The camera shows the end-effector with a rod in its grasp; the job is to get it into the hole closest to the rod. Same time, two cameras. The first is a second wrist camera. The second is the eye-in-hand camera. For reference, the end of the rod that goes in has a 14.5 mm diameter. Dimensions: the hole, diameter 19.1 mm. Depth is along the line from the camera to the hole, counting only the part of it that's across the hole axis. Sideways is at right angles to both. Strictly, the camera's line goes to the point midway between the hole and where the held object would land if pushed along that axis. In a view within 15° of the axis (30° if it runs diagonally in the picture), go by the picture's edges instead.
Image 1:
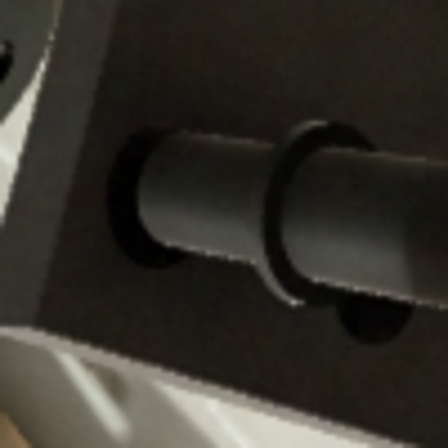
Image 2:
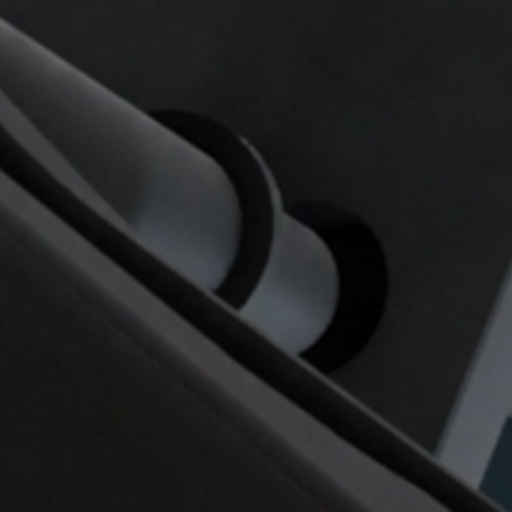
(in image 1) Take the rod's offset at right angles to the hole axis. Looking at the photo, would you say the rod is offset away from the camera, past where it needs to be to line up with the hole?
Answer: No
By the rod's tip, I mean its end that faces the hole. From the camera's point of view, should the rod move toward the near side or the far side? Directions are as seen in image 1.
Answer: Toward the far side.
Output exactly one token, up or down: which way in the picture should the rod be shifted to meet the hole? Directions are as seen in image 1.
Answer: down
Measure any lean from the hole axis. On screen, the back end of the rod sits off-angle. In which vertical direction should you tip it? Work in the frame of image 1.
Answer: Up
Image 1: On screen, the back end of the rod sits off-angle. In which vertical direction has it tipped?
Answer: Down
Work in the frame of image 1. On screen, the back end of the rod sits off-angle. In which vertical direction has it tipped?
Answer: Down
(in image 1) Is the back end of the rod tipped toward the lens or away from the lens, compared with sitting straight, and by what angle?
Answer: Toward the lens, 2°
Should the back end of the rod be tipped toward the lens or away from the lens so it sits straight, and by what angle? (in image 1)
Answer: Away from the lens, 2°
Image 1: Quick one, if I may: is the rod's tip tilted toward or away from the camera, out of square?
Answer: Away
